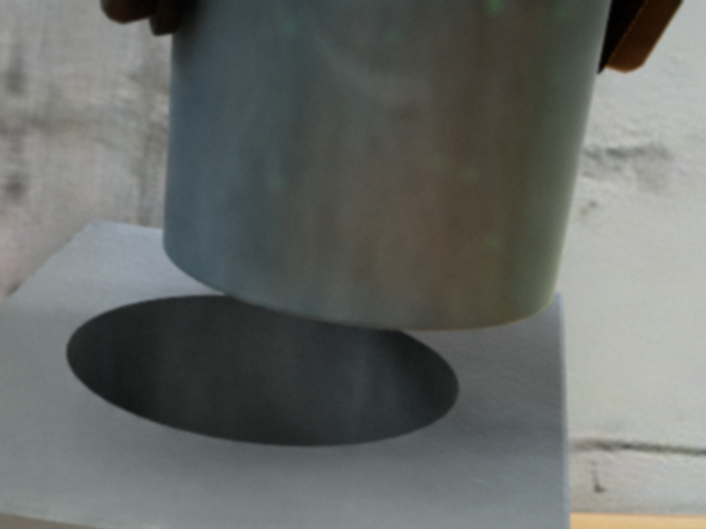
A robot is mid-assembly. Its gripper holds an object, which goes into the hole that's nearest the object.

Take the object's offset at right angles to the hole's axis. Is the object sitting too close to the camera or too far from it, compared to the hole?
Too close
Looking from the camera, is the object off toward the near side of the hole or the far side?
Near side
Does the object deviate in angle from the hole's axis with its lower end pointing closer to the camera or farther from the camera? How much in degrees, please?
1° closer
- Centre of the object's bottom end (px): (360, 264)
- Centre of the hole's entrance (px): (266, 362)
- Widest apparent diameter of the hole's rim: 395 px
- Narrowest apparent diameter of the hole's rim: 146 px
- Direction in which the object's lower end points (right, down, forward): [-0.13, 0.85, 0.50]
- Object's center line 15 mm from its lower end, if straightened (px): (377, 123)
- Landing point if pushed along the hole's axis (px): (347, 380)
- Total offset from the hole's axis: 9.8 mm
